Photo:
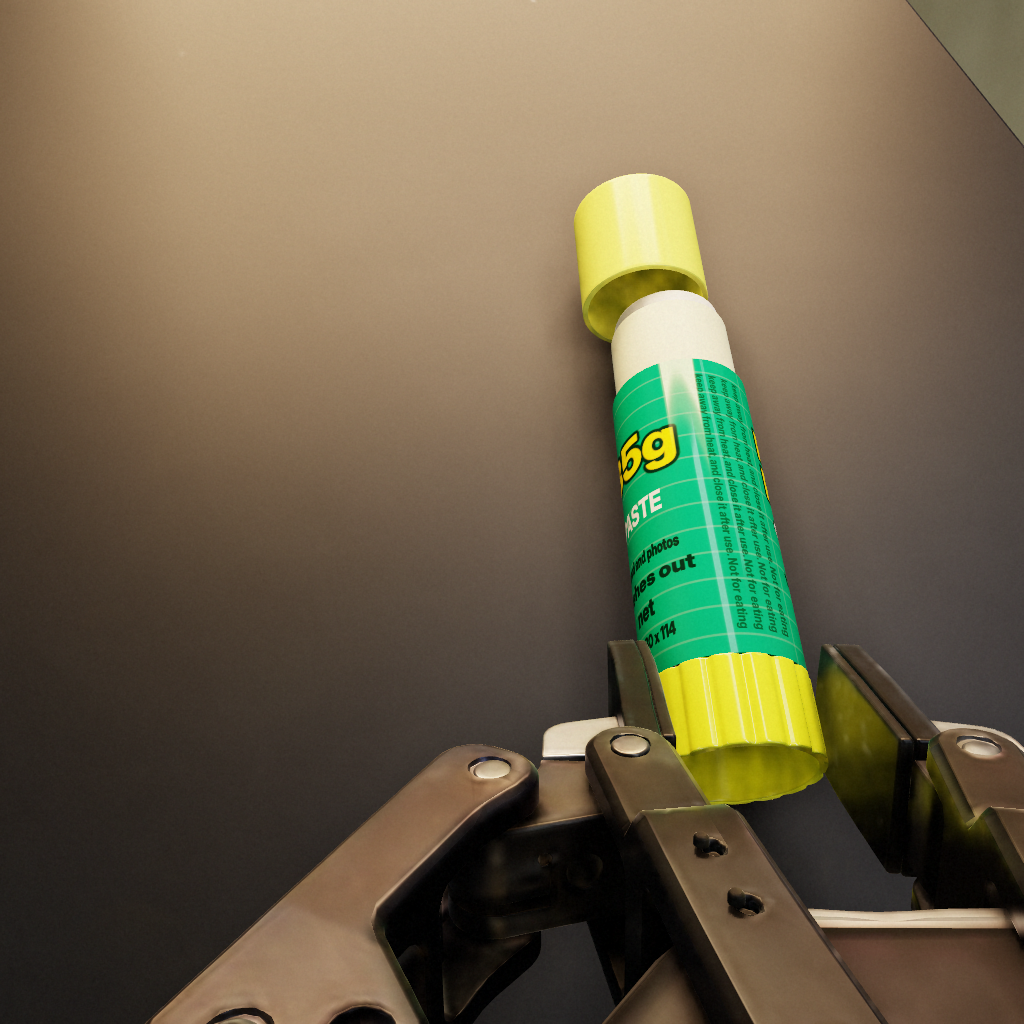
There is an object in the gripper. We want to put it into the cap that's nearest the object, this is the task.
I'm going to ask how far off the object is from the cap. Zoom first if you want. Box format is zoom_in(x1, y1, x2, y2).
zoom_in(444, 210, 1024, 790)
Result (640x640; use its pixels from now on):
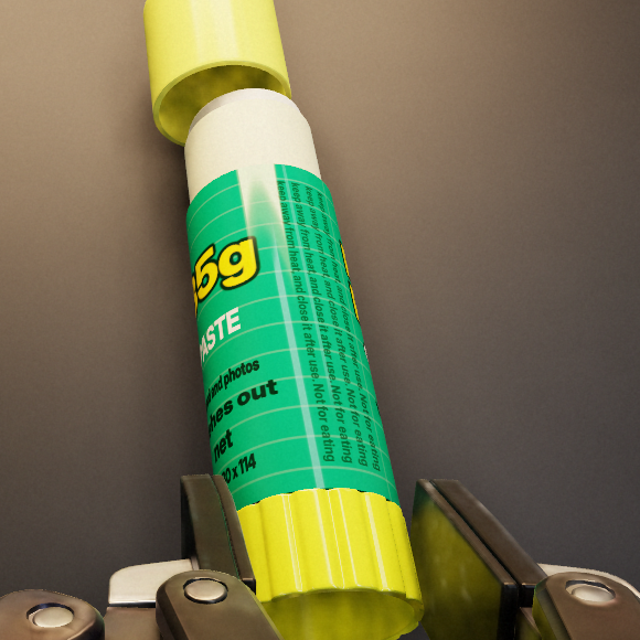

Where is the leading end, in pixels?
(244, 130)

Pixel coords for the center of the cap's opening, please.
(222, 108)

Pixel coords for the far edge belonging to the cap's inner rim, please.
(228, 146)

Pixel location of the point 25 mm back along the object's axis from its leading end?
(259, 217)

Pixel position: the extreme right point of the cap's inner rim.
(286, 96)

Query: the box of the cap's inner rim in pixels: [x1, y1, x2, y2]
[159, 65, 286, 146]

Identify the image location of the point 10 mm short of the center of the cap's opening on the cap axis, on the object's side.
(227, 145)

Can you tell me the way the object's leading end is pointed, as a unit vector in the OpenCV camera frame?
[-0.02, -0.81, 0.58]

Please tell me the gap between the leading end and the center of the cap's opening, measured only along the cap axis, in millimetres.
6

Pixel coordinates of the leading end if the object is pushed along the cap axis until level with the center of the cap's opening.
(241, 109)

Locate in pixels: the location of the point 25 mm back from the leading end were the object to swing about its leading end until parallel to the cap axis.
(260, 227)

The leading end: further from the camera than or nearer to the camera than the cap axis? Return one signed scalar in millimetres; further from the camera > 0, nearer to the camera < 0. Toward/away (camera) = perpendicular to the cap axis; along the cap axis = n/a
+2

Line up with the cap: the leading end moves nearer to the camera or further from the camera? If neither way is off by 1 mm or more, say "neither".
nearer

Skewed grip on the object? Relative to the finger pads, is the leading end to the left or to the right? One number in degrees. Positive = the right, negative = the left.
-2

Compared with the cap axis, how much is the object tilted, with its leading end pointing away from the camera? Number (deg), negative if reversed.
+9

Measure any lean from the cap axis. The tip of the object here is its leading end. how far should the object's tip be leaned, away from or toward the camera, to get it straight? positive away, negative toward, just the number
-9°

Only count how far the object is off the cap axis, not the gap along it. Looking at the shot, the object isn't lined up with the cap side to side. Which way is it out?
Right
